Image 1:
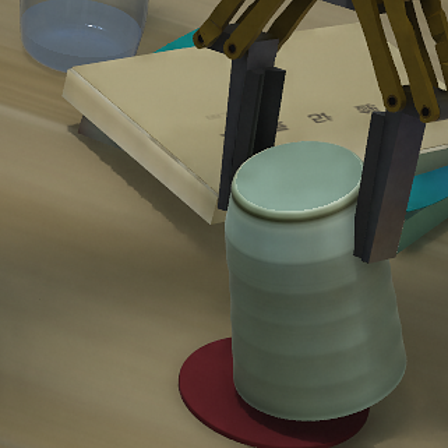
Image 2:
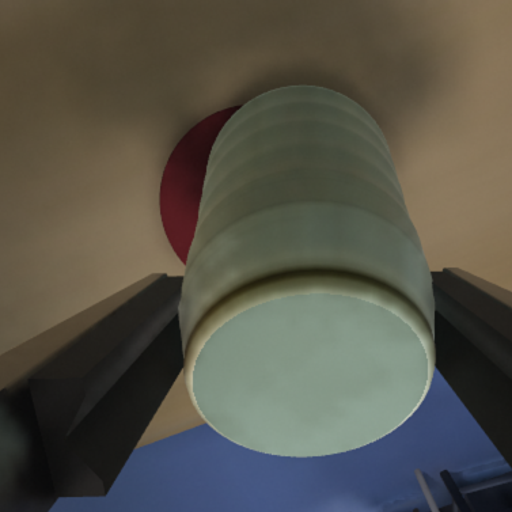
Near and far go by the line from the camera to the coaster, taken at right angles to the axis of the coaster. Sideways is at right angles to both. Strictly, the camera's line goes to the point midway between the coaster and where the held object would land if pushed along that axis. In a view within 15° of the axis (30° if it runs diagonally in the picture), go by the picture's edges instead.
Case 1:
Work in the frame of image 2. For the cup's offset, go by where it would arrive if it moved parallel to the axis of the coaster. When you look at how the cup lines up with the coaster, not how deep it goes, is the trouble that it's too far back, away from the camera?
No
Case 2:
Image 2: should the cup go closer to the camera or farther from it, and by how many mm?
farther from the camera, 5.0 mm
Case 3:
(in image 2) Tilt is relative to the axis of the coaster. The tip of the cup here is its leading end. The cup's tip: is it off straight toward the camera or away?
Toward, by 6°.
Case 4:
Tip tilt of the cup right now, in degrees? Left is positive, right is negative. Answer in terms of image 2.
-11°
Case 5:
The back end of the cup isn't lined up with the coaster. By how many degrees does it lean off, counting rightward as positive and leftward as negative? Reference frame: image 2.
-11°
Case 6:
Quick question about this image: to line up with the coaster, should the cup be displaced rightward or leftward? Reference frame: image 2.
It should be displaced leftward.
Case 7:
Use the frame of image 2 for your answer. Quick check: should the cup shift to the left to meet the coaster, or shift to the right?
It should shift to the left.
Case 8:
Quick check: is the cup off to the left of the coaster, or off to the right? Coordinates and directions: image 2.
It's off to the right.
